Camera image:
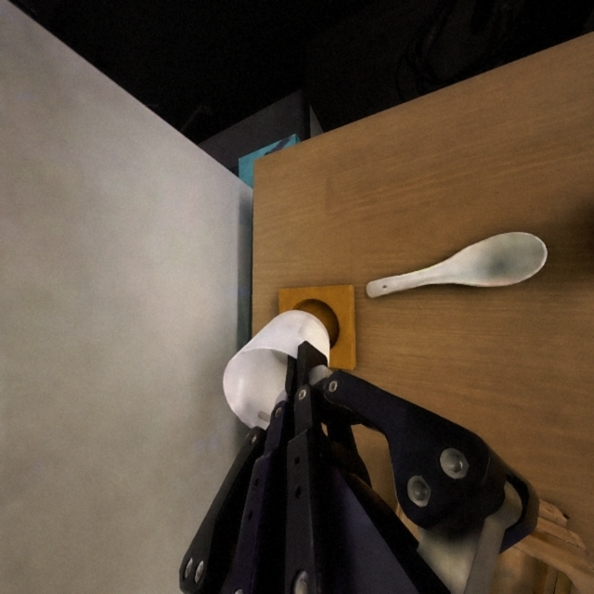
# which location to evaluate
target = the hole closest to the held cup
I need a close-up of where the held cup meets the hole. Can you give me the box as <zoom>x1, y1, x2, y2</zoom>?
<zoom>170, 250, 380, 460</zoom>
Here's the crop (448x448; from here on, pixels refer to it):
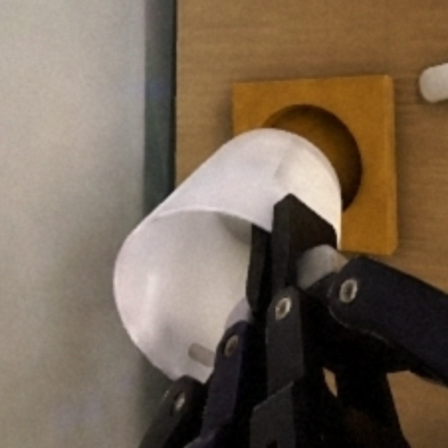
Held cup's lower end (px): (273, 190)
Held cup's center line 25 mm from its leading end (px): (261, 216)
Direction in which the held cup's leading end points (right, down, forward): [0.21, -0.27, 0.94]
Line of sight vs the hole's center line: 24 degrees
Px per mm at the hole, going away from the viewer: 1.6
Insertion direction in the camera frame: [0.46, 0.03, 0.89]
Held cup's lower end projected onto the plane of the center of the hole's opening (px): (305, 180)
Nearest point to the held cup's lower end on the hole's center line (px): (271, 171)
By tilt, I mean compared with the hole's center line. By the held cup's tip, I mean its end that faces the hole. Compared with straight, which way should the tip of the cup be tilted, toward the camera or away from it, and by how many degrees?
Toward the camera, 9°
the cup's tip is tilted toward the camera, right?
no
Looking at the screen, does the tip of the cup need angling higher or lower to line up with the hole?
Lower
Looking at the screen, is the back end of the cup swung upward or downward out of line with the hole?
downward
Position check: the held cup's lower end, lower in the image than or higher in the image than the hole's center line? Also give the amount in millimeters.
9.2 mm lower
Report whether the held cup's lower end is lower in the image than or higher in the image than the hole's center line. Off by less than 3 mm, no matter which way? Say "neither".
Lower
